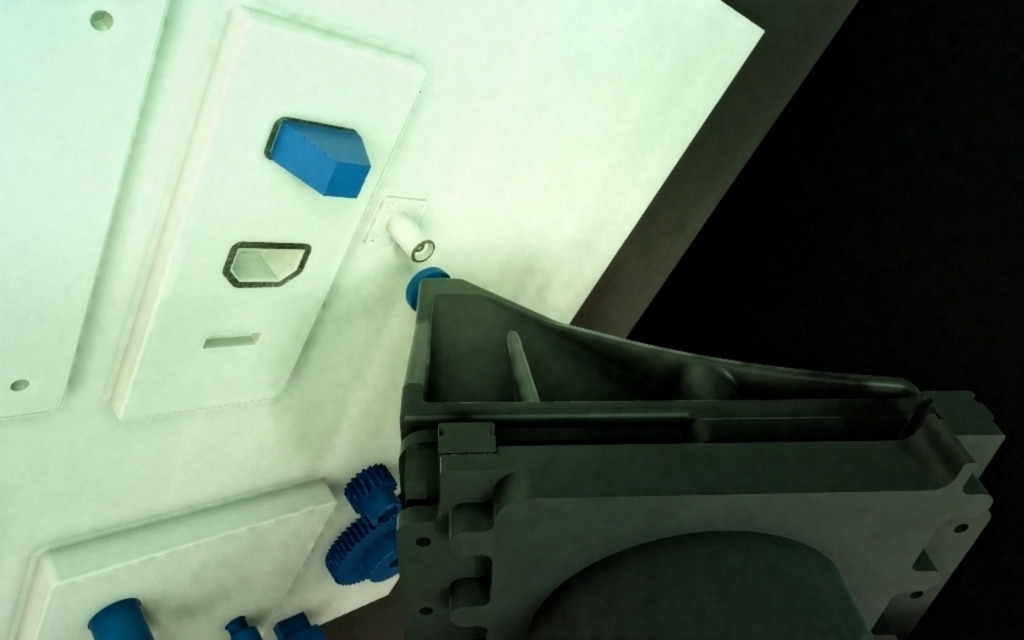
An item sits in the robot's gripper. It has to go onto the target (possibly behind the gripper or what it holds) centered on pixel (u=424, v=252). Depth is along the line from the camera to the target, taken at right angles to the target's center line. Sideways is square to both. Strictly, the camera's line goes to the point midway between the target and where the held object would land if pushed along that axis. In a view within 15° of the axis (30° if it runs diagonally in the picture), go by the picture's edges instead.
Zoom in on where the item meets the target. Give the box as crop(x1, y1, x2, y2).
crop(350, 210, 470, 330)
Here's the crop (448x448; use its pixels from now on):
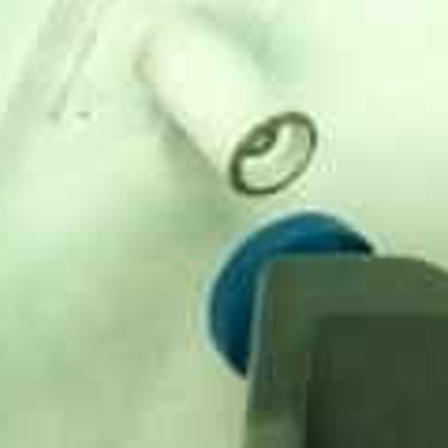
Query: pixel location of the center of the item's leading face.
(285, 291)
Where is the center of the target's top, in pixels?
(276, 157)
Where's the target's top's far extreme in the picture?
(296, 181)
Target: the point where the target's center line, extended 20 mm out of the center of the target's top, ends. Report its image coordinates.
(417, 313)
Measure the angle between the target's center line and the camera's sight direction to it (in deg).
54 deg
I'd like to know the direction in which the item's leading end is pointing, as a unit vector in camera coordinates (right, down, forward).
[-0.56, -0.51, 0.65]
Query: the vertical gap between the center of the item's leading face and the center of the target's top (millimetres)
10.2 mm
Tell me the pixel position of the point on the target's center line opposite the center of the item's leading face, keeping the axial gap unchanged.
(347, 236)
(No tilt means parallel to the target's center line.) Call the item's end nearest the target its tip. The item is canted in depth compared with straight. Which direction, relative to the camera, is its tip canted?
Away from the camera
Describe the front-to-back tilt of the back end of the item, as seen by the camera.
Leaning toward the camera
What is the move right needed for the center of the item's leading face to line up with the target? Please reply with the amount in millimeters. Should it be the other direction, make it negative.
6.5
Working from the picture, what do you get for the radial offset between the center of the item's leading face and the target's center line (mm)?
6.5 mm
